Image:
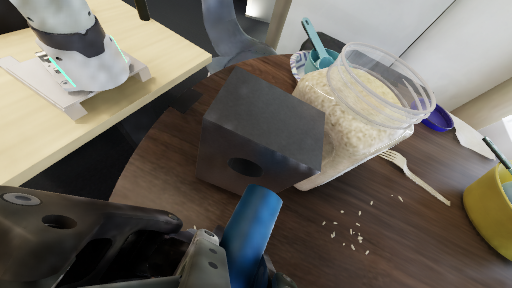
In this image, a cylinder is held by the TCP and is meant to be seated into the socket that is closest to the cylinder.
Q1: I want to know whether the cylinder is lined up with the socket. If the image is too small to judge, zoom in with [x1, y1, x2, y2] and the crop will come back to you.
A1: [110, 68, 330, 288]
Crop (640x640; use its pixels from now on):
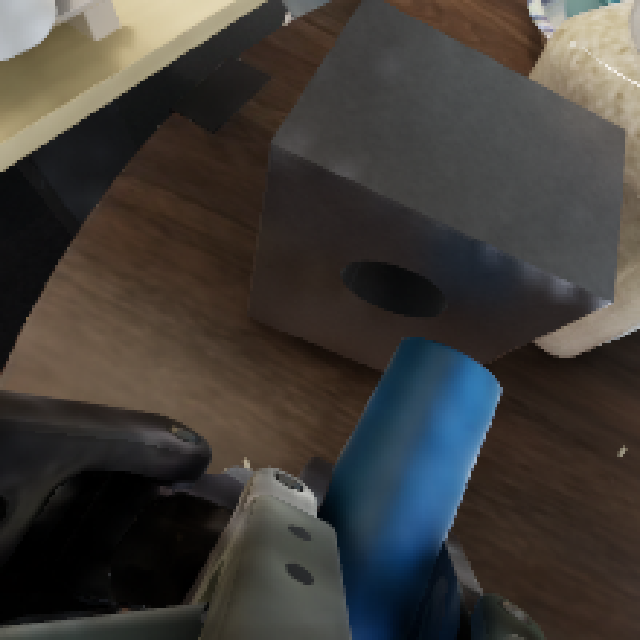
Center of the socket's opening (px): [393, 291]
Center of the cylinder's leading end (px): [450, 366]
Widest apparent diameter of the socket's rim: 112 px
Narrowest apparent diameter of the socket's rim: 46 px
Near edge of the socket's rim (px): [397, 265]
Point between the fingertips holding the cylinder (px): [365, 535]
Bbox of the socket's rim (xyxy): [341, 260, 447, 317]
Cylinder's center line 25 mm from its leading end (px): [408, 456]
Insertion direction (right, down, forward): [0.28, -0.79, 0.55]
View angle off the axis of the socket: 66 degrees
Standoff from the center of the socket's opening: 15.1 mm
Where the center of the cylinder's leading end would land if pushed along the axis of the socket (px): [463, 317]
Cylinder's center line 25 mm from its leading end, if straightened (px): [424, 463]
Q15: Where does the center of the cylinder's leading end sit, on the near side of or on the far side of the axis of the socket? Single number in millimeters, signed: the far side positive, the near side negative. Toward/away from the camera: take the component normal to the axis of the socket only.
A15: 2.5
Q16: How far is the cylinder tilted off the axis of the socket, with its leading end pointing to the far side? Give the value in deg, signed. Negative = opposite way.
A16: -1
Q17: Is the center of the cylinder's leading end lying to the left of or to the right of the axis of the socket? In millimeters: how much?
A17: 21.5 mm right
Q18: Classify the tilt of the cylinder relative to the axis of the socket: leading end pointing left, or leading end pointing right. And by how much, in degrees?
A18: 10 degrees right
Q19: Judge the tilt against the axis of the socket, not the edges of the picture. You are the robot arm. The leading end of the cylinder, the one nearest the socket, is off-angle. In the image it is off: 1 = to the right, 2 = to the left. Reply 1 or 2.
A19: 1
